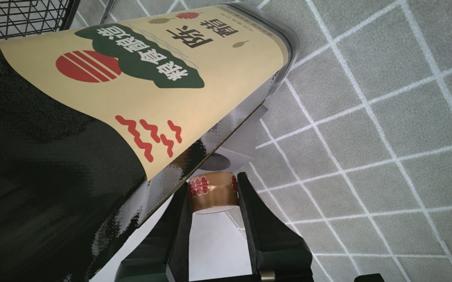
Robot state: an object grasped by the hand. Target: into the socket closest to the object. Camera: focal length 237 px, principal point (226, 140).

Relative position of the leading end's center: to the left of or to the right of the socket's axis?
Right
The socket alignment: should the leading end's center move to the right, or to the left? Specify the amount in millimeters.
4.8 mm left
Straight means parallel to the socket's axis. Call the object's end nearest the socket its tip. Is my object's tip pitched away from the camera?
No.
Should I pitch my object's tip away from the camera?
Yes.
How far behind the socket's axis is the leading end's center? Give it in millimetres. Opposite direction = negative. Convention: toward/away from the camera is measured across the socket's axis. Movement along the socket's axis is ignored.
-5.3
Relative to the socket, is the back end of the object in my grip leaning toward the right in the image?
Yes
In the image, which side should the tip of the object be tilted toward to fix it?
Right
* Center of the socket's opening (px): (207, 161)
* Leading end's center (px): (211, 178)
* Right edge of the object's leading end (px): (235, 175)
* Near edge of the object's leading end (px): (213, 171)
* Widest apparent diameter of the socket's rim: 47 px
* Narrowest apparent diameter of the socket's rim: 19 px
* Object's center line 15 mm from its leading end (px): (214, 199)
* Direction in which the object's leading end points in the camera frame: [-0.15, -0.91, 0.39]
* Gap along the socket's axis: 14.5 mm
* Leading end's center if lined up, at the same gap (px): (204, 179)
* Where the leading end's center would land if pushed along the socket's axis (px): (214, 159)
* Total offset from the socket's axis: 7.2 mm
